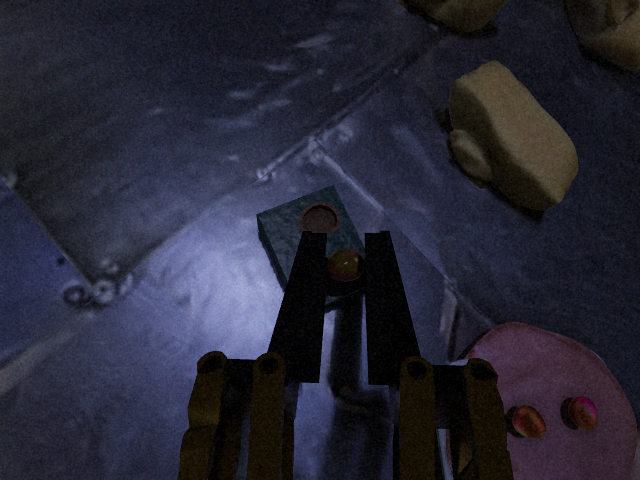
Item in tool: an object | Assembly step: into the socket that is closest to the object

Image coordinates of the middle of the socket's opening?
(342, 268)

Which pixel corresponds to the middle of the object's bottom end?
(344, 267)

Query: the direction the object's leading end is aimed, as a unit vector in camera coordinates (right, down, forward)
[-0.18, 0.36, 0.91]

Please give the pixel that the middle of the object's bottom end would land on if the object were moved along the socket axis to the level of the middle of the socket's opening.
(335, 275)

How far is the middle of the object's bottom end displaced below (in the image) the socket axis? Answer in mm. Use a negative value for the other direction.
4.4

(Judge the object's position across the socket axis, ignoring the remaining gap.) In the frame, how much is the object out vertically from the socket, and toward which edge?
4.4 mm, toward the bottom edge

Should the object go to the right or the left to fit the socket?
It should go to the right.

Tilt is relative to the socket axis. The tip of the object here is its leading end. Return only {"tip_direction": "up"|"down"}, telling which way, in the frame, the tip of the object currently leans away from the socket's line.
{"tip_direction": "down"}

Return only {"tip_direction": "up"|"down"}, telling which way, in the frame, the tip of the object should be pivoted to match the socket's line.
{"tip_direction": "up"}
